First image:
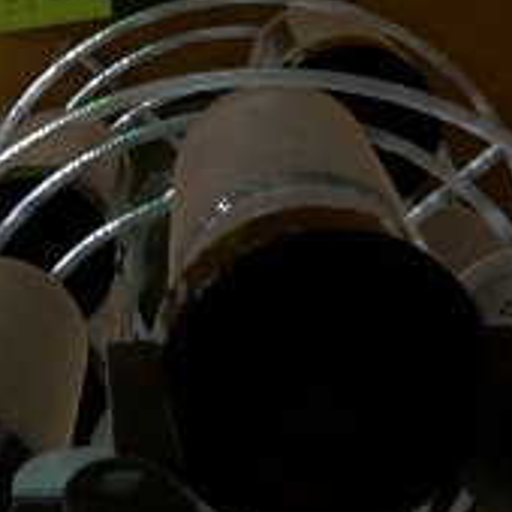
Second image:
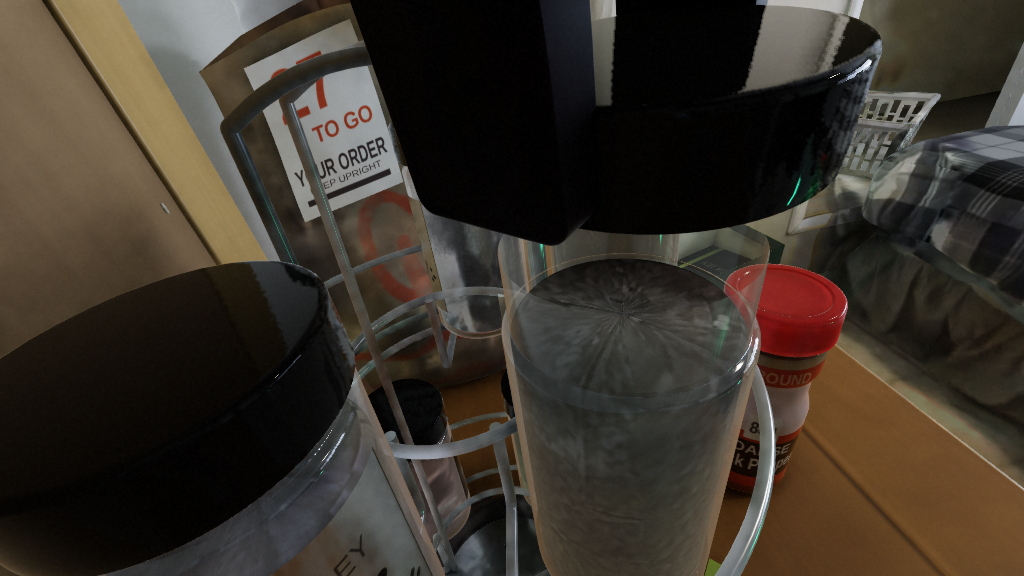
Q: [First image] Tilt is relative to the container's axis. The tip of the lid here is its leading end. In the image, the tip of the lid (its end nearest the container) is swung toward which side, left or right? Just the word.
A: left
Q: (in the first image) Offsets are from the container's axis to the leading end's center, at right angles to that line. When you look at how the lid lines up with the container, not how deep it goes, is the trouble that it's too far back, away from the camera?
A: No
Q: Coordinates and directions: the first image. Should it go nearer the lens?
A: No
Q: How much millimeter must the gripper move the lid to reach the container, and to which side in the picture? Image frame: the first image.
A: 0.8 mm to the right
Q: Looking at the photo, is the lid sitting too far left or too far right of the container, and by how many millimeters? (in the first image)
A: Too far left, 0.8 mm
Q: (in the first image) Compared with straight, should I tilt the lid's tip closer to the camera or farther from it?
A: Closer to the camera.
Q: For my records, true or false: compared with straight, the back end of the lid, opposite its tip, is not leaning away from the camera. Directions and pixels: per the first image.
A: True
